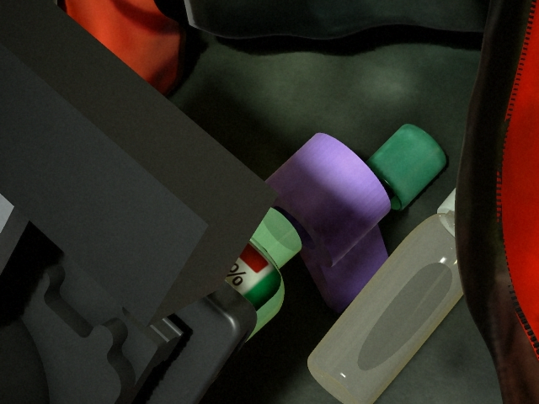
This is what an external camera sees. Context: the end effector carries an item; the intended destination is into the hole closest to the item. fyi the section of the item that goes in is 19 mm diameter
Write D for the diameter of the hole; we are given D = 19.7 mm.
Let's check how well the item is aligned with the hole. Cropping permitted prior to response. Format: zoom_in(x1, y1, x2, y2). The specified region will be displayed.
zoom_in(210, 160, 350, 300)
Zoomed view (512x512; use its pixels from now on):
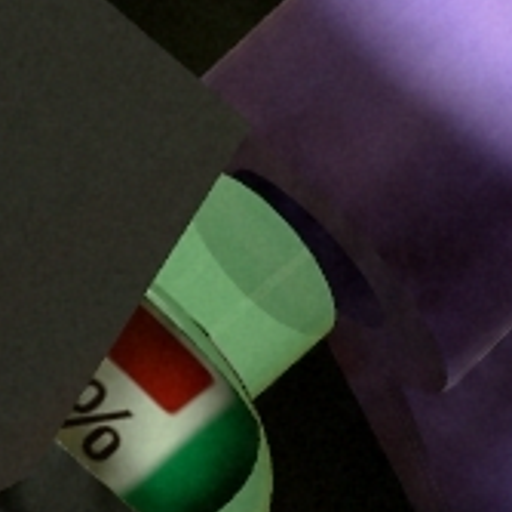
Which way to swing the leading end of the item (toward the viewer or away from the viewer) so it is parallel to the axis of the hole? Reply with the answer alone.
toward
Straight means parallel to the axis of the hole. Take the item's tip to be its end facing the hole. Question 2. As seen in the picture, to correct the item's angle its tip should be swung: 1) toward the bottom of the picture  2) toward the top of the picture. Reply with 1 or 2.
2
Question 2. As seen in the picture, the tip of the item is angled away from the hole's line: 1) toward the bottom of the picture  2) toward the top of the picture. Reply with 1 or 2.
1
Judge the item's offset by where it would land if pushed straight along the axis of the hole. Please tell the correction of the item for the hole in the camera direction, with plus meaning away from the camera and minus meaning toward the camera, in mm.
+3 mm
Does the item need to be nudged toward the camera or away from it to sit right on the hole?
Away from it
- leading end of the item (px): (259, 253)
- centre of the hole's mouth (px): (307, 249)
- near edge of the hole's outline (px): (327, 231)
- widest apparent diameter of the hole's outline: 215 px
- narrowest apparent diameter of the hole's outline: 51 px
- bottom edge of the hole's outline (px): (381, 327)
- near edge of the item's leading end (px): (289, 225)
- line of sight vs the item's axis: 67.8 deg
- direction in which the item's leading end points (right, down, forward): [0.70, -0.60, 0.38]
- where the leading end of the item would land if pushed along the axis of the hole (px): (293, 221)
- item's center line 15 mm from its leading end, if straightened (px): (142, 364)
